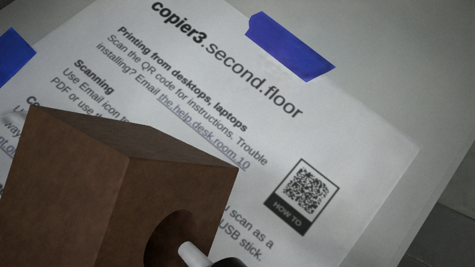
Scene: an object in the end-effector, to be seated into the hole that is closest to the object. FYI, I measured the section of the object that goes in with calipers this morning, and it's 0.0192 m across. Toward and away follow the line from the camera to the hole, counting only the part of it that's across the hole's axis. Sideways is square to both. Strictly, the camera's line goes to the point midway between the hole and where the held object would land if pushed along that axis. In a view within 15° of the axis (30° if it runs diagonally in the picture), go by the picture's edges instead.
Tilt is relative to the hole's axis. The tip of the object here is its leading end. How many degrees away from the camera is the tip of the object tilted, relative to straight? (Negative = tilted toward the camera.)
5°
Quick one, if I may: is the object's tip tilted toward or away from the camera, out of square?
Away
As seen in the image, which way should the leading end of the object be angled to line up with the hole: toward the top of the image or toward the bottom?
bottom
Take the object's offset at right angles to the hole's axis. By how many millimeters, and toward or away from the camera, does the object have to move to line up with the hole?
6.3 mm toward the camera.
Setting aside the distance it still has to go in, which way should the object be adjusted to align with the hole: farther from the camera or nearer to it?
Nearer
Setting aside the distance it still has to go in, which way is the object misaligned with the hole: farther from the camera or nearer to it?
Farther
